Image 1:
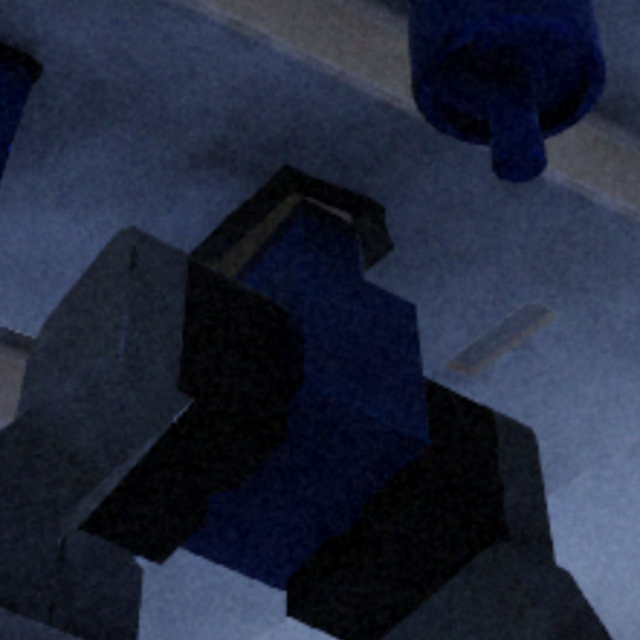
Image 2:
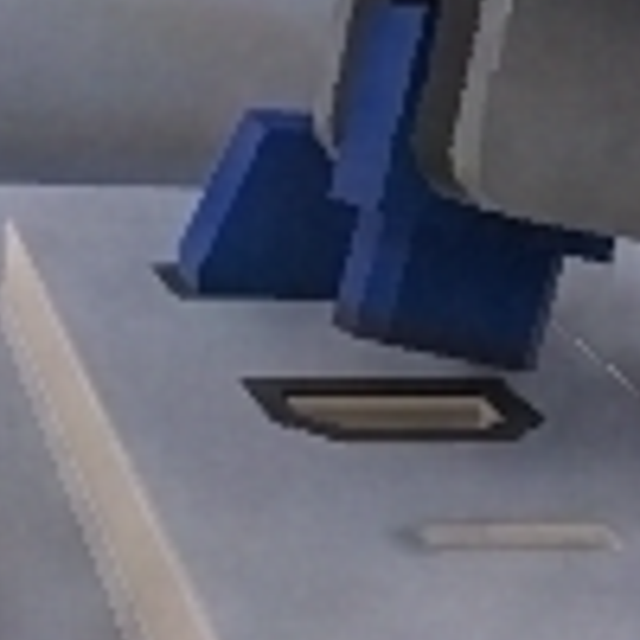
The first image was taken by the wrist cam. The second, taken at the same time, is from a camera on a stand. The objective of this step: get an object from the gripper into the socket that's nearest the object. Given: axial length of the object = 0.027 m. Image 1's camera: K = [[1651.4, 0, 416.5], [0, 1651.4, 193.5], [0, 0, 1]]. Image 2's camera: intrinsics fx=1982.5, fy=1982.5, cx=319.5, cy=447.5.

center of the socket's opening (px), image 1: [282, 258]
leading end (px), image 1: [288, 274]
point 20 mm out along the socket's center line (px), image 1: [284, 440]
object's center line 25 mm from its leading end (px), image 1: [290, 476]
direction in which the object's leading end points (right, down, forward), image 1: [-0.07, -0.61, 0.79]
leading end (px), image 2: [436, 351]
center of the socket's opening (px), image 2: [400, 408]
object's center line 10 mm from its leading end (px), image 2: [465, 235]
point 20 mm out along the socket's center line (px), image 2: [427, 172]
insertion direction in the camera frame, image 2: [-0.09, 0.93, 0.35]
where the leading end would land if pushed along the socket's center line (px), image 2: [430, 401]
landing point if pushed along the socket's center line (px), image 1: [287, 236]
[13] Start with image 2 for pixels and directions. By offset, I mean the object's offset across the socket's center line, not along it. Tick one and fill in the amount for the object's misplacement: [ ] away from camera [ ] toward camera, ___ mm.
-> Away from camera, 2.6 mm
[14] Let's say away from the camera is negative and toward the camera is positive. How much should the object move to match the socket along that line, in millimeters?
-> +2.6 mm
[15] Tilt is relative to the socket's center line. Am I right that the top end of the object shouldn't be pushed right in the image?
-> Yes
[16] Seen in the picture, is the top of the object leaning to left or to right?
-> right
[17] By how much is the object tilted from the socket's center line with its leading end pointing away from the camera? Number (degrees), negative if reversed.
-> -11
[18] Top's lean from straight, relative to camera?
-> 11° away from the camera.
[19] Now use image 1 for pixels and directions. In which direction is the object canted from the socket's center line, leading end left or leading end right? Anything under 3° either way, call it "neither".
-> neither
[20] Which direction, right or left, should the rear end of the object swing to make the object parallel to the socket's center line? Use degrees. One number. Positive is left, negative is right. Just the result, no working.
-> 0
